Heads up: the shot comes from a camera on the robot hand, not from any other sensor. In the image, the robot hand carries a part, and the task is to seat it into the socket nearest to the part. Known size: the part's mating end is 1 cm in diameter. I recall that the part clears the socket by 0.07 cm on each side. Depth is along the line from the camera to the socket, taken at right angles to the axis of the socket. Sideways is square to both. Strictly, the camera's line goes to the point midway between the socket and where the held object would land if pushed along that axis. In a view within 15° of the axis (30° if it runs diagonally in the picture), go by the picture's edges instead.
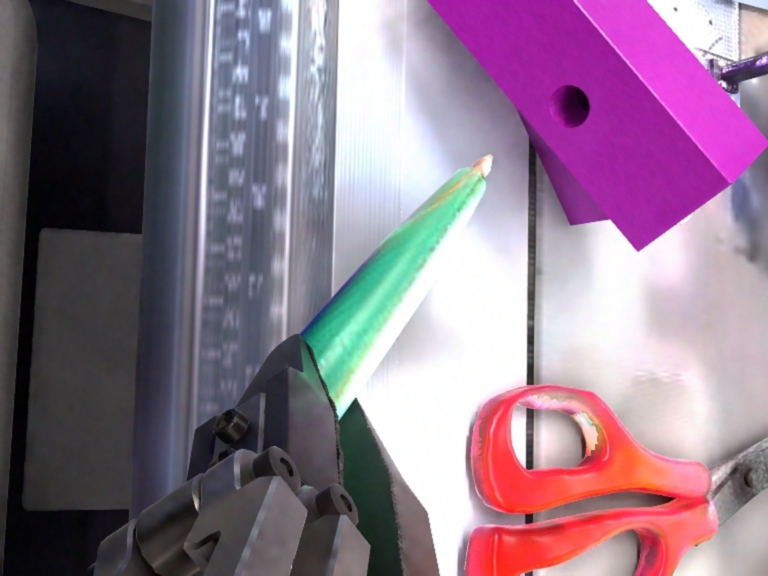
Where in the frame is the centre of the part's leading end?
(490, 156)
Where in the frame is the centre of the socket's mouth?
(569, 106)
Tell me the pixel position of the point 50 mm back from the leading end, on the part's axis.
(375, 304)
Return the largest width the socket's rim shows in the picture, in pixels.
44 px
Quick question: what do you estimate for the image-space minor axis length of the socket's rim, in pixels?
40 px
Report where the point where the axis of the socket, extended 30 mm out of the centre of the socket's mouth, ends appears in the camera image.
(519, 134)
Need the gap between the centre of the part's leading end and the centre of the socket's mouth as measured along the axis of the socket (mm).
38.9 mm
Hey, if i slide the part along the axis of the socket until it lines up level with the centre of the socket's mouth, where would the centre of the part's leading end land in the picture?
(558, 117)
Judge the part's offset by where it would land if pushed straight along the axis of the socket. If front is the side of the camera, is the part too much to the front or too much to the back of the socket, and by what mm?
Too much to the back, 4.4 mm.
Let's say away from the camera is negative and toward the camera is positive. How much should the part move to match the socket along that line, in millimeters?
+4.4 mm
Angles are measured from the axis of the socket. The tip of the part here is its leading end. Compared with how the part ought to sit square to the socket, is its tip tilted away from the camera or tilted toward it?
Toward it
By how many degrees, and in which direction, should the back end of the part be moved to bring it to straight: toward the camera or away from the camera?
17.2°, toward the camera
